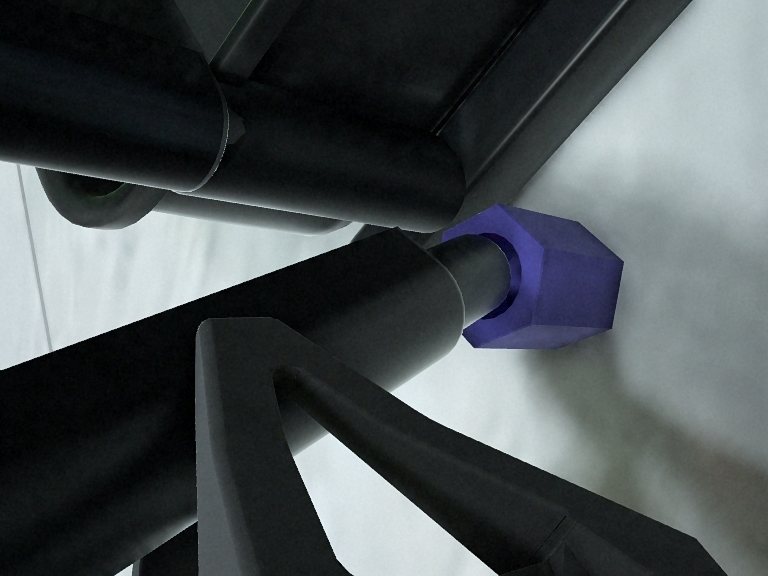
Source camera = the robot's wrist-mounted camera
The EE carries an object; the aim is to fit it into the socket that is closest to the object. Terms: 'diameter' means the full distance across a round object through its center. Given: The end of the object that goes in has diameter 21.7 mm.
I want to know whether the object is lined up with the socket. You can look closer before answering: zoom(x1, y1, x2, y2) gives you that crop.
zoom(270, 30, 700, 460)
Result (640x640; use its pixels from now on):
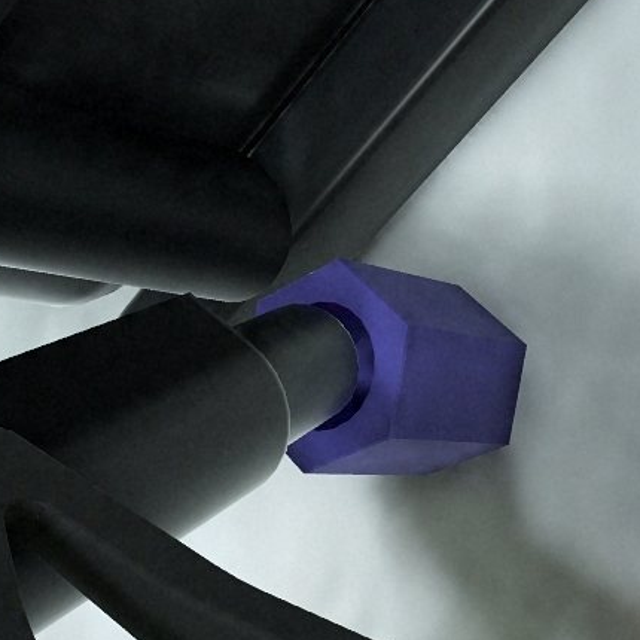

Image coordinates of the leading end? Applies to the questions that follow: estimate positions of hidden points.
(305, 361)

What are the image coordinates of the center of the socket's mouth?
(319, 366)

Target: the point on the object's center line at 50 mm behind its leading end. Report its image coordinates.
(154, 440)

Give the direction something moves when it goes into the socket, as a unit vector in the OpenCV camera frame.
[0.68, 0.06, 0.73]

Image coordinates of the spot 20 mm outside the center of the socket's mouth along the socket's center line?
(250, 357)

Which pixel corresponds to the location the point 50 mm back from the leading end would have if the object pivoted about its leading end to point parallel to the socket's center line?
(106, 336)

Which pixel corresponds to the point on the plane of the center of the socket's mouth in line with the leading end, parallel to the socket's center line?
(322, 363)

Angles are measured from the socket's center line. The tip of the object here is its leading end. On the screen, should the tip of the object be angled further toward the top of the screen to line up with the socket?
No

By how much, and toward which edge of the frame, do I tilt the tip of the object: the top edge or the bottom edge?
17° toward the bottom edge

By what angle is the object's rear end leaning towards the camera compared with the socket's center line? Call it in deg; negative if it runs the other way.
+12

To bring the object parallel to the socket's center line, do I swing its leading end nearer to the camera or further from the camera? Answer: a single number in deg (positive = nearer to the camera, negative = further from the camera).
+12

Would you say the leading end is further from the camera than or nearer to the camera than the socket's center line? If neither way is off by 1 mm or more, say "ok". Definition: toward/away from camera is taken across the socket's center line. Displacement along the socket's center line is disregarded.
ok
